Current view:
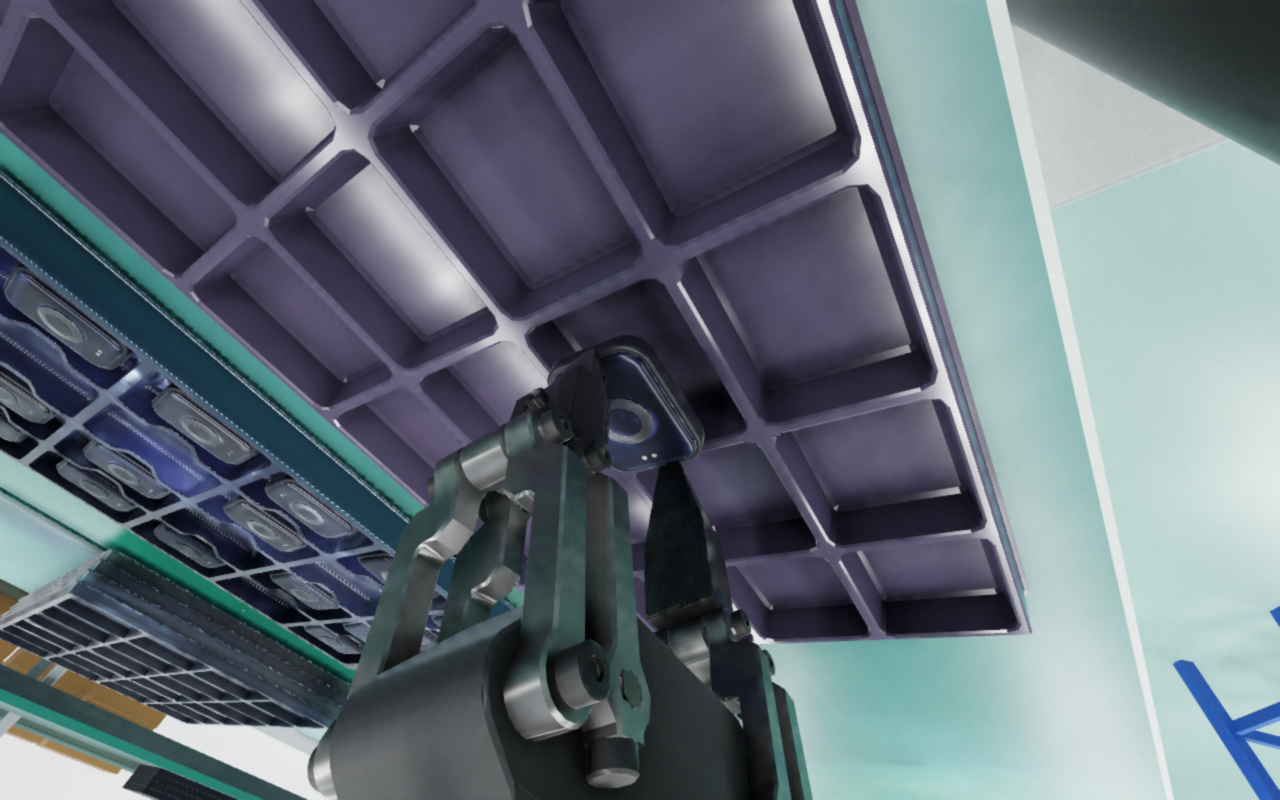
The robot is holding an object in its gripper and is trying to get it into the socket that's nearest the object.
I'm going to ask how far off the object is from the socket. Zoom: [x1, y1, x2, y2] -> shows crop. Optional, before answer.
[450, 170, 890, 610]
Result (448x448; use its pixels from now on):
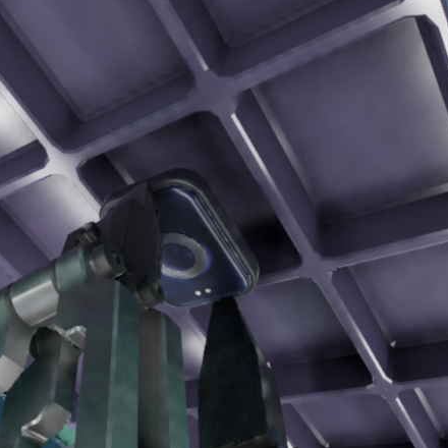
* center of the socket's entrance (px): (190, 217)
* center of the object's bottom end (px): (183, 236)
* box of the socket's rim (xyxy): [70, 104, 307, 299]
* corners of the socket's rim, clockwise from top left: (70, 166), (211, 104), (307, 266), (175, 299)
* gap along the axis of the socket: 7.1 mm
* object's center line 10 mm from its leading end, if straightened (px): (176, 256)
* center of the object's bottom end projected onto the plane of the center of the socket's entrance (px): (188, 222)
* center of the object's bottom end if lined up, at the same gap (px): (185, 230)
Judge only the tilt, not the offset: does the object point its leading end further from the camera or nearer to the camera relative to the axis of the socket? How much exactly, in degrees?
further, 1°
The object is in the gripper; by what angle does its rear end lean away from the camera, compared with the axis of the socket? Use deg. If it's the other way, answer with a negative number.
-1
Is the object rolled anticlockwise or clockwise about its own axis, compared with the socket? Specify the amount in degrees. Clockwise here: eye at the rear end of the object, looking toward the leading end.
clockwise, 1°
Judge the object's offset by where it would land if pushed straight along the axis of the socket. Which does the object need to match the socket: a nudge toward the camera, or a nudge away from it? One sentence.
It needs a nudge toward the camera.
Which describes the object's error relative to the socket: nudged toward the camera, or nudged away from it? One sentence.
It's nudged away from the camera.
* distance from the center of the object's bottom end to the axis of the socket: 2.6 mm
